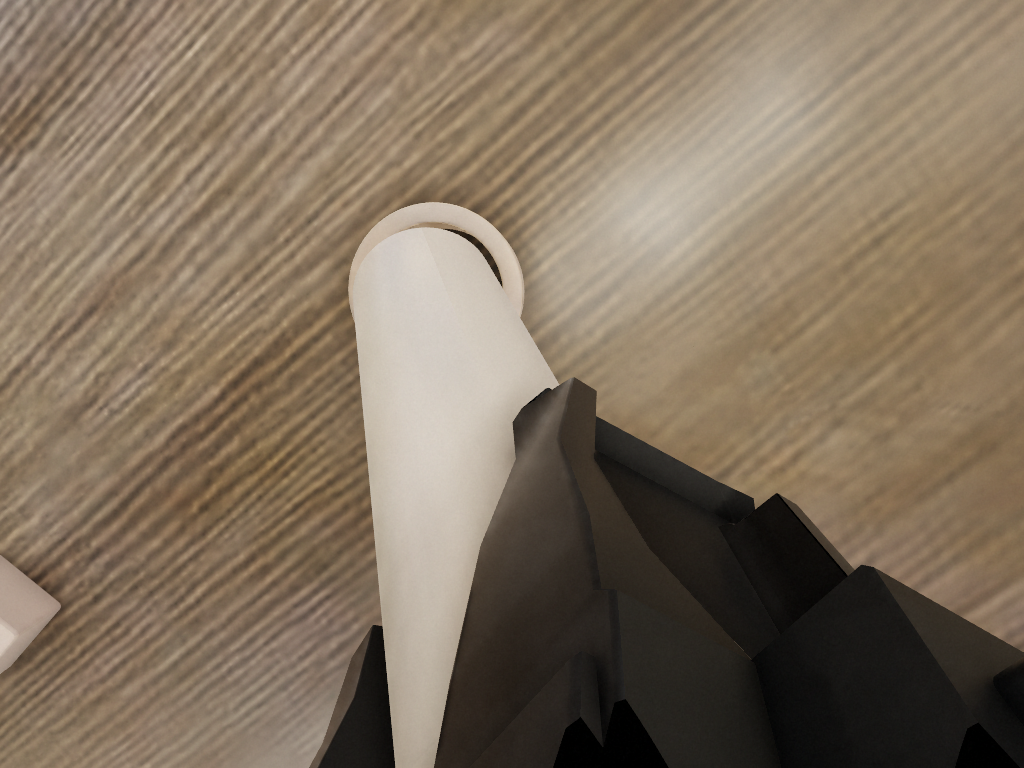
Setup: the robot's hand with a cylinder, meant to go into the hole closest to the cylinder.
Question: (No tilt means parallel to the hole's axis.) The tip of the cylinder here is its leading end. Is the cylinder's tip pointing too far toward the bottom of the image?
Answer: No
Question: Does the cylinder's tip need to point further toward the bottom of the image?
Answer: Yes
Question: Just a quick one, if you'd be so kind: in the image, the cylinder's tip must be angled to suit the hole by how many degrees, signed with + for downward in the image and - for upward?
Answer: +24°
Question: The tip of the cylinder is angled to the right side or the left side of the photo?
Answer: It is angled to the left side.
